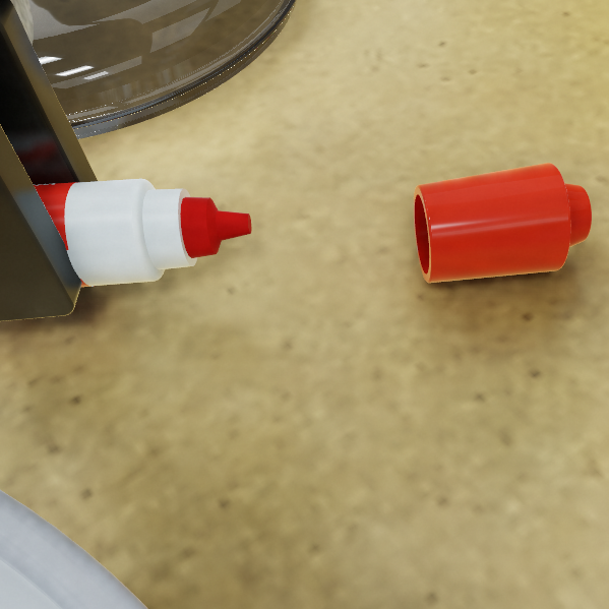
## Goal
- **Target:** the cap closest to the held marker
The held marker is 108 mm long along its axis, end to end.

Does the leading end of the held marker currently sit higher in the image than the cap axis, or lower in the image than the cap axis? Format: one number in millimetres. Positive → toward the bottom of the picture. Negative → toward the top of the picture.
-5.4

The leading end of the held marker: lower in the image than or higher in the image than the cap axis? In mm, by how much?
5.4 mm higher
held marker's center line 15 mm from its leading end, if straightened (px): [157, 235]

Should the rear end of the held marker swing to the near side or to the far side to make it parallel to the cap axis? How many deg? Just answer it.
6.1° to the near side

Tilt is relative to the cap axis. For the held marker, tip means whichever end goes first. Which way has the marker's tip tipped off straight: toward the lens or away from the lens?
Toward the lens, by 6.1°.

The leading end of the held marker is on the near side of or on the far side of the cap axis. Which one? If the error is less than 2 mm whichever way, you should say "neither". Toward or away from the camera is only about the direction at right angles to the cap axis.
near side

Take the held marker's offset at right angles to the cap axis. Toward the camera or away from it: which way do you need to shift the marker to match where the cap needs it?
Away
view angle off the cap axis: 81.2°
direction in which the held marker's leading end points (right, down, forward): [1.00, -0.06, -0.05]
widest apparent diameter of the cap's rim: 80 px
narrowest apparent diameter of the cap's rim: 12 px
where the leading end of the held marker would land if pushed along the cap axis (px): [421, 201]
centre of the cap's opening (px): [421, 234]

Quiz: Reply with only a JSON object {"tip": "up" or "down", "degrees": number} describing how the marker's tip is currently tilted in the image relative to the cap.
{"tip": "down", "degrees": 3.5}

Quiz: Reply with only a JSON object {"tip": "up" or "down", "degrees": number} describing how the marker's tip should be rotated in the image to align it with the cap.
{"tip": "up", "degrees": 3.5}
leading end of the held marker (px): [249, 223]
